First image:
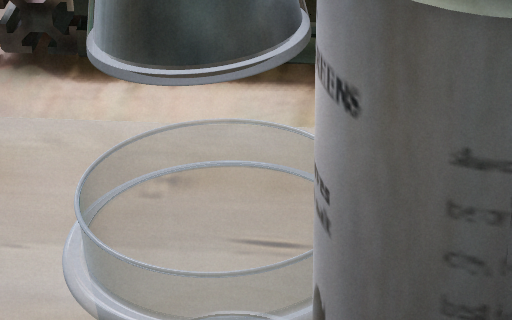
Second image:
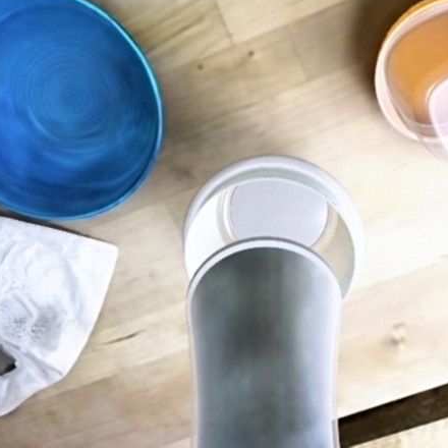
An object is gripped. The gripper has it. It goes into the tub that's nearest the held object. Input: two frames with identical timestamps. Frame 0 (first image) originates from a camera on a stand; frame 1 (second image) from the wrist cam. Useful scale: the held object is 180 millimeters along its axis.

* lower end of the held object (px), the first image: [199, 42]
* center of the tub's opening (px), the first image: [219, 190]
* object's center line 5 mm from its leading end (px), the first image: [197, 25]
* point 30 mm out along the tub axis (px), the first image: [215, 101]
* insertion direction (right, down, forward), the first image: [0.03, 0.86, 0.51]
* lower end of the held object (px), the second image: [264, 305]
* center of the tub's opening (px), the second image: [270, 260]
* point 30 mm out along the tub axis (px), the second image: [265, 290]
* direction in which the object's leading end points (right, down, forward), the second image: [-0.10, -0.38, 0.92]
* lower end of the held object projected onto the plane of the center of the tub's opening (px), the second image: [273, 252]
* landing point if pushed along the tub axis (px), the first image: [207, 196]
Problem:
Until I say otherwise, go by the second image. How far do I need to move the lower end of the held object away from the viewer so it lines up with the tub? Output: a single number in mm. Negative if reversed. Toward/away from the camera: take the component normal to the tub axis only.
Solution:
4.9
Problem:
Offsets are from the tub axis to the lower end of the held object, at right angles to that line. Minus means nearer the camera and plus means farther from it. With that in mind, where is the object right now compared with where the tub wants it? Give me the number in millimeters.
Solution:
-4.9 mm
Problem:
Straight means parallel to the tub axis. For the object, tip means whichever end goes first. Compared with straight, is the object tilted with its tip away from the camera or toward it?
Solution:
It's tilted with its tip toward the camera.
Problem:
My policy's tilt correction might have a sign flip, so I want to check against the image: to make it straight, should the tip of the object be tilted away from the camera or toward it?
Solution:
The tip should be tilted away from the camera.
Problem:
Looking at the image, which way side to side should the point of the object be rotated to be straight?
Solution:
Right
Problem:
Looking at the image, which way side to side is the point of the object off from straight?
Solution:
Left
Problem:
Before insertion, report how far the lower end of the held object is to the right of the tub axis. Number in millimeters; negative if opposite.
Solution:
0.8
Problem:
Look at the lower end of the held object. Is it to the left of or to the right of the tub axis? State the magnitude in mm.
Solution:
0.8 mm right
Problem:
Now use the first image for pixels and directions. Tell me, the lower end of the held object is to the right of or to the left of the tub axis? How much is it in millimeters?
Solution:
3.8 mm left
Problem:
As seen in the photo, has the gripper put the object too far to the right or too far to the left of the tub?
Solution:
It has put it too far to the left.
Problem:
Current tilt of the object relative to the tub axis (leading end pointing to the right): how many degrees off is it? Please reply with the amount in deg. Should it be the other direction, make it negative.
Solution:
2.8
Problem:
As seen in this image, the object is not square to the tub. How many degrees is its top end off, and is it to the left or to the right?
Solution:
2.8 degrees, to the left
